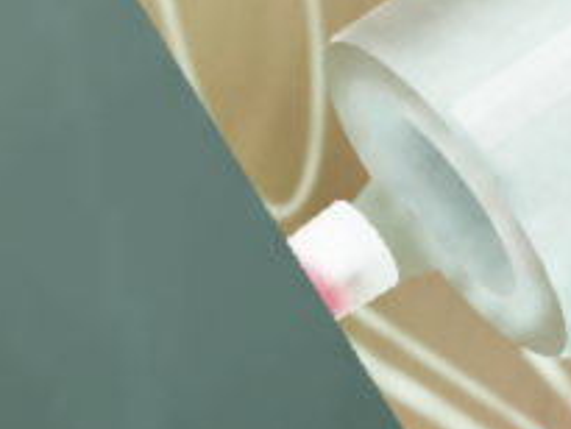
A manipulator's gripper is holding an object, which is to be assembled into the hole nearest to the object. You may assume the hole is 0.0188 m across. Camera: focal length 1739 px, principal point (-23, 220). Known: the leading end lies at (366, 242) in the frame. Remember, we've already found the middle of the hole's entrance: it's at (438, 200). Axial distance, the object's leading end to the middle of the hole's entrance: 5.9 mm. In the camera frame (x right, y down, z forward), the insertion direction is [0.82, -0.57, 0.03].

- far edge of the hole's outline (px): (415, 215)
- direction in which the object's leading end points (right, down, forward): [0.83, -0.55, 0.11]
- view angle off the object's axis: 73.9°
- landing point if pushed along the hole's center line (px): (424, 202)
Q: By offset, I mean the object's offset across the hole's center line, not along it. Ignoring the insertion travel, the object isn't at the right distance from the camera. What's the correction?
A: Bring it closer to the camera.
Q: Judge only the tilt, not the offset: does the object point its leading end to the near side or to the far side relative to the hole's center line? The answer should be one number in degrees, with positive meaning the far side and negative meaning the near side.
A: 4.4
